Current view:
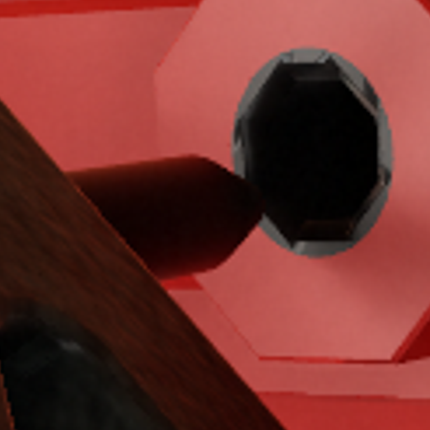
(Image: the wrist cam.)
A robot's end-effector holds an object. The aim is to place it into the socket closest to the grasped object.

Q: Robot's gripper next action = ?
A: Swing the object's rear end 14° to the far side, pivoting on its leading end. Shift the object 2.3 mm toward the top of the picture and 3.2 mm to the near side. Then guide it straight in.
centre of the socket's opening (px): (311, 152)
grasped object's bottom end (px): (245, 205)
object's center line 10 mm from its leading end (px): (153, 221)
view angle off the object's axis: 27°
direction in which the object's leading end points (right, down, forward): [0.38, 0.00, 0.92]
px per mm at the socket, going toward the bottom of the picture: 19.2
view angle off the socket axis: 40°
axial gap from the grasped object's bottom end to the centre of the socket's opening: 1.9 mm
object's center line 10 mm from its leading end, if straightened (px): (112, 222)
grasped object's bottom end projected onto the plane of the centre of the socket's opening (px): (269, 201)
